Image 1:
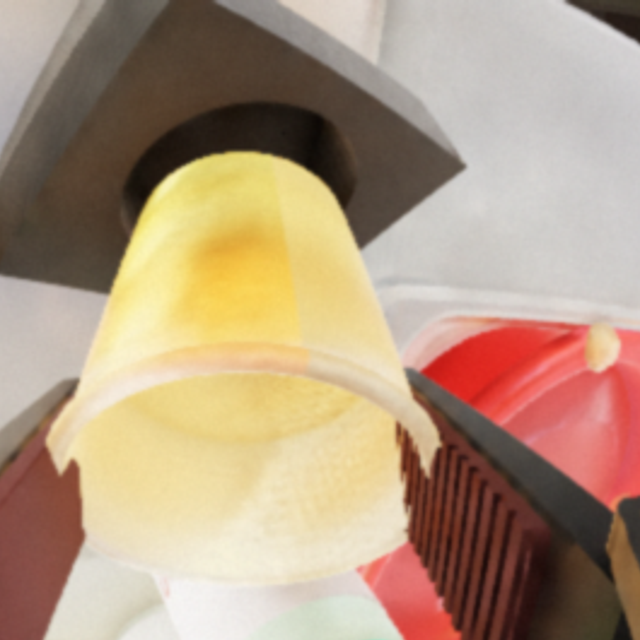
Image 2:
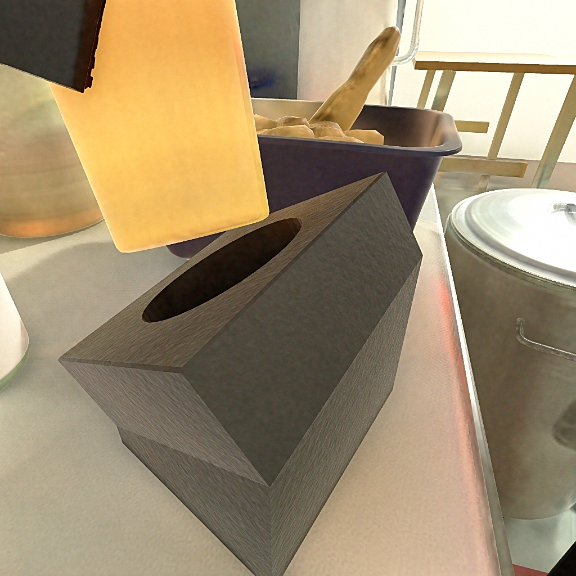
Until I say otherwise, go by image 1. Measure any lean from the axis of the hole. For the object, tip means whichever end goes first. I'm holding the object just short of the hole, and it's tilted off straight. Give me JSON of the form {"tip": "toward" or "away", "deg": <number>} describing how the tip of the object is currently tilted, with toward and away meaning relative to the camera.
{"tip": "away", "deg": 17}

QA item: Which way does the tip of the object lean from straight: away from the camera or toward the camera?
The tip leans 17° away from the camera.

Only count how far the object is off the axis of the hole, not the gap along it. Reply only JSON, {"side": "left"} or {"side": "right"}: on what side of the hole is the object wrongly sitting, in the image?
{"side": "left"}

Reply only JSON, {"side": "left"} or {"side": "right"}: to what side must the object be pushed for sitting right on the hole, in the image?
{"side": "right"}

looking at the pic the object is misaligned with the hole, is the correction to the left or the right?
to the right

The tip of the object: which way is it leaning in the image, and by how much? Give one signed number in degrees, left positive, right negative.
-10°

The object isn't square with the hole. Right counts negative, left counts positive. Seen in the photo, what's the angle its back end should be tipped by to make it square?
-10°

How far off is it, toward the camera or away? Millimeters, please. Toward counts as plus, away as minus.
-1.6 mm

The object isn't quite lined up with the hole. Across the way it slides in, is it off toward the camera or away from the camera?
away
